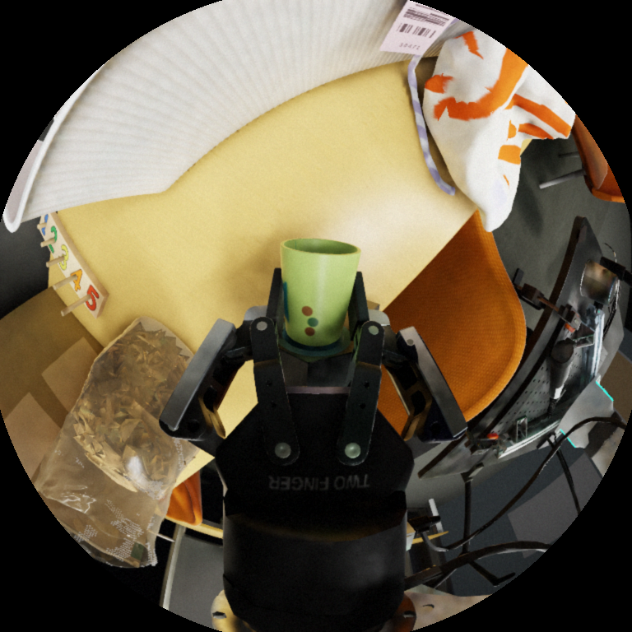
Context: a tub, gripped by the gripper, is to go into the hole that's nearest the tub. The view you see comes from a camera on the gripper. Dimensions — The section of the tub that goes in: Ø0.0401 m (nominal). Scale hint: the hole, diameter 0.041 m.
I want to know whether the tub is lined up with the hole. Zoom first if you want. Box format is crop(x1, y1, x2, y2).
crop(210, 210, 390, 390)
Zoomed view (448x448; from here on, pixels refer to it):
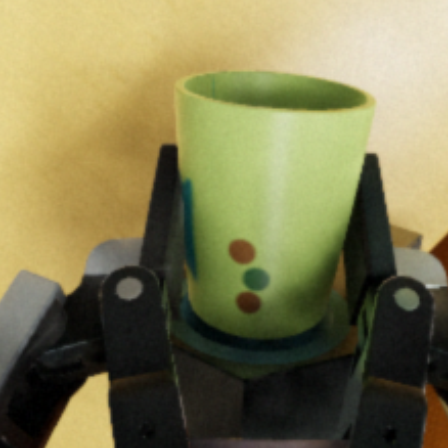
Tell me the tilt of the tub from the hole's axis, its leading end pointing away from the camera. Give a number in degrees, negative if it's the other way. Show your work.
If it were straight, the tub would be seen about 60° from end-on
It's seen about 57° from end-on
Its rear end leans 60 - 57 = 3° towards the camera, so its leading end points away from the camera
Answer: 3
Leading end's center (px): [258, 299]
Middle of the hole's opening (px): [257, 307]
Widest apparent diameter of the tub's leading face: 138 px
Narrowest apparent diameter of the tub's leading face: 75 px
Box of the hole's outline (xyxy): [180, 272, 333, 351]
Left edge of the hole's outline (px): [181, 301]
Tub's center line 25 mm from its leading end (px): [265, 212]
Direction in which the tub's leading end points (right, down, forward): [-0.07, 0.87, 0.48]
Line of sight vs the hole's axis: 60°
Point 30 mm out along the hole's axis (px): [265, 201]
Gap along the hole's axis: 3.5 mm
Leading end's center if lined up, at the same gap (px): [258, 296]
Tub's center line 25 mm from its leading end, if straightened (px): [265, 210]
